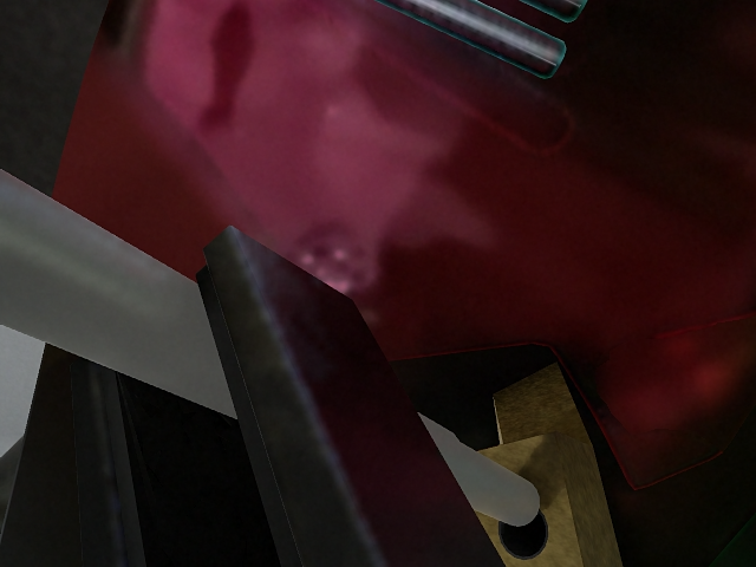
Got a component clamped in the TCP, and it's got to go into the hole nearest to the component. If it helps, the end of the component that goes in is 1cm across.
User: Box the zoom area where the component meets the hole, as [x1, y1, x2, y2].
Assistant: [430, 407, 590, 567]
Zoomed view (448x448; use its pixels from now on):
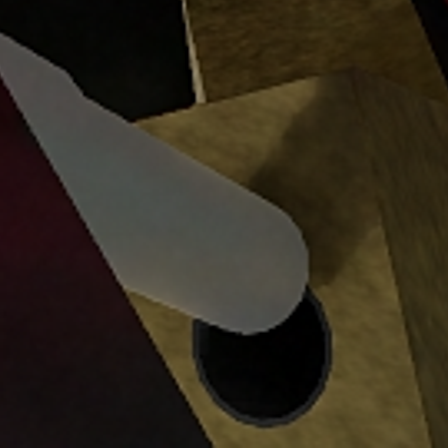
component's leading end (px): [250, 267]
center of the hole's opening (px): [259, 343]
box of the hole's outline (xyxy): [197, 269, 325, 418]
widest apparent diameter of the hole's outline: 150 px
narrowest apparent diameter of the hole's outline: 127 px
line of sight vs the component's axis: 25°
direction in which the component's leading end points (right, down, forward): [0.56, 0.45, 0.69]
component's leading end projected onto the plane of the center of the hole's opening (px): [257, 268]
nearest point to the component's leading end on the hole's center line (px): [252, 342]
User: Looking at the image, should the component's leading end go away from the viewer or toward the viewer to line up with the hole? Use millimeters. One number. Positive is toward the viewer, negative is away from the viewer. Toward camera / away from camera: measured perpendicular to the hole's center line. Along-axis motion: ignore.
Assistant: 1
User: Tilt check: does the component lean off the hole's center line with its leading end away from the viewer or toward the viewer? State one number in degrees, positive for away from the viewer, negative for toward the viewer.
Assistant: 4
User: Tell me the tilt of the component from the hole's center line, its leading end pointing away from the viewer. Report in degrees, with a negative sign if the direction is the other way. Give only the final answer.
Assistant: 4
